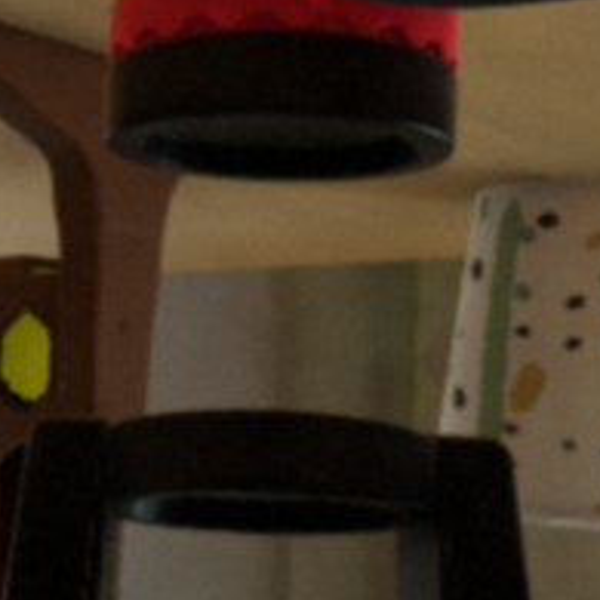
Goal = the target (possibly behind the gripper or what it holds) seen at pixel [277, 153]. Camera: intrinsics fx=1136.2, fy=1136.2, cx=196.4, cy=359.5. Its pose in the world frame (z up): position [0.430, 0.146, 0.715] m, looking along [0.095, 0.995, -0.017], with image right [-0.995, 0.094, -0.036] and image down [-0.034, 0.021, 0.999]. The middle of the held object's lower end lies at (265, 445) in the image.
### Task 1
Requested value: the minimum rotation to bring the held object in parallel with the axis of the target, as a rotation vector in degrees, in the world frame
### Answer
[-14, 1, 0]
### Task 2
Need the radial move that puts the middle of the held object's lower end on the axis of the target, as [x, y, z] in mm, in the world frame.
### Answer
[-0.2, 1.5, 0.0]
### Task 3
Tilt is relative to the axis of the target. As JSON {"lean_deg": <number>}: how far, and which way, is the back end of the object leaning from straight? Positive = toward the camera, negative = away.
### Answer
{"lean_deg": 14}
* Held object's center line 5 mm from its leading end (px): (263, 500)
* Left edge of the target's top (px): (103, 149)
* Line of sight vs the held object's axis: 79°
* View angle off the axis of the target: 79°
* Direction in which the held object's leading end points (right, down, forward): [0.04, -0.97, 0.25]
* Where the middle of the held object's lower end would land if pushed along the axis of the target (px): (275, 150)
